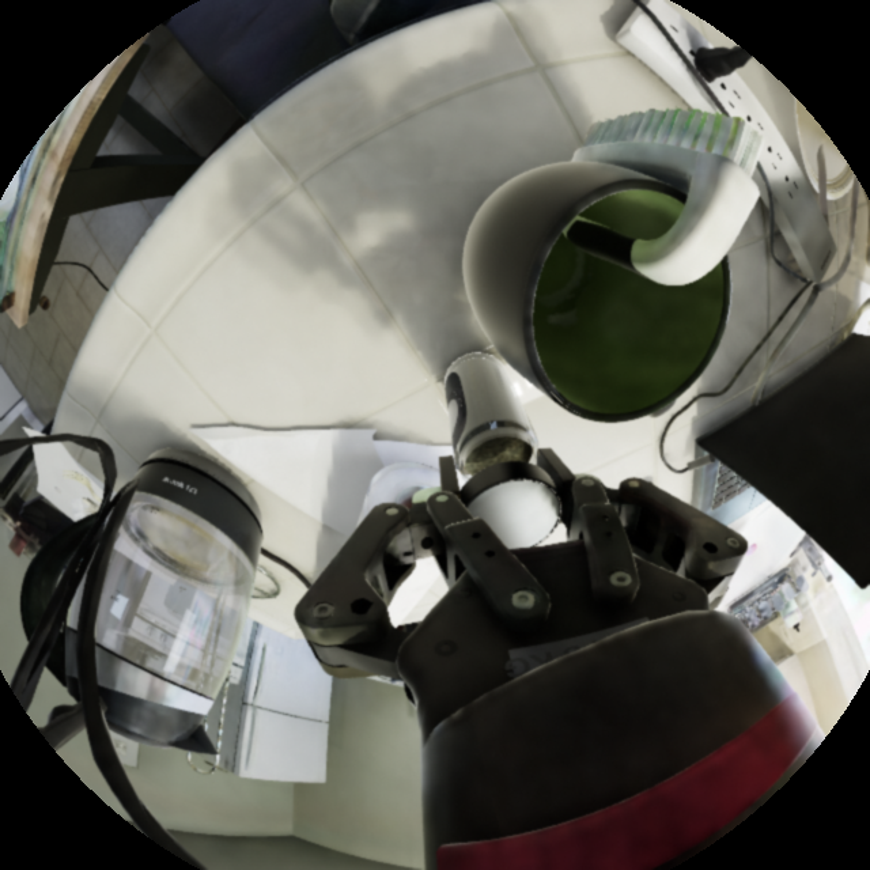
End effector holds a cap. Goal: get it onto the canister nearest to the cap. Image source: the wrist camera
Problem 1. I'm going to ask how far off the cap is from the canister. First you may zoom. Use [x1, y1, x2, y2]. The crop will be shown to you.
[410, 390, 580, 560]
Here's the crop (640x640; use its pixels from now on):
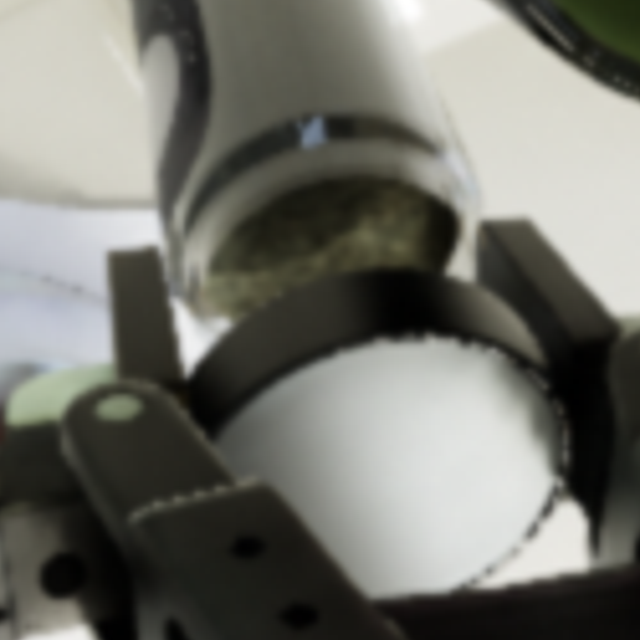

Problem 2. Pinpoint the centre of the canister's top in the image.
(331, 256)

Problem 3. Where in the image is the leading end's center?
(360, 426)

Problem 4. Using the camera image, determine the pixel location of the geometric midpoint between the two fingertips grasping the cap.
(316, 299)

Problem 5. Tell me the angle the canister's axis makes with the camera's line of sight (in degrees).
44 degrees

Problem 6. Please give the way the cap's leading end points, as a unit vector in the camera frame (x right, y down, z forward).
[-0.04, -0.48, 0.87]

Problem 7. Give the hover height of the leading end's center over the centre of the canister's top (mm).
28.4 mm

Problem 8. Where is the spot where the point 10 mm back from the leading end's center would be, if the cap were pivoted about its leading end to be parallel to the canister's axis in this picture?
(376, 493)

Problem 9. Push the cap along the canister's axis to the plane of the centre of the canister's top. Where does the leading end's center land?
(318, 261)

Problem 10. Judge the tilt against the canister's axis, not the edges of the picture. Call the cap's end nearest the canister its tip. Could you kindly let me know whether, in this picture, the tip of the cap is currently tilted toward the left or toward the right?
The tip is tilted toward the left.

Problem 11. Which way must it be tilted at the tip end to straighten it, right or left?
right

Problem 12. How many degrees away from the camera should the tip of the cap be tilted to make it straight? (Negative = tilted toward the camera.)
-9°

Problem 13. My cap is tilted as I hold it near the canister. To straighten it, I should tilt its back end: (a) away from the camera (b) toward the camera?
a

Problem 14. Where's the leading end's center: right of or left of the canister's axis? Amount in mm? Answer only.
left, 1.9 mm

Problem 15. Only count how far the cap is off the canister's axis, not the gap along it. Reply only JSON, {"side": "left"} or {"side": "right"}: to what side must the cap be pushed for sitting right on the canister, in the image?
{"side": "right"}
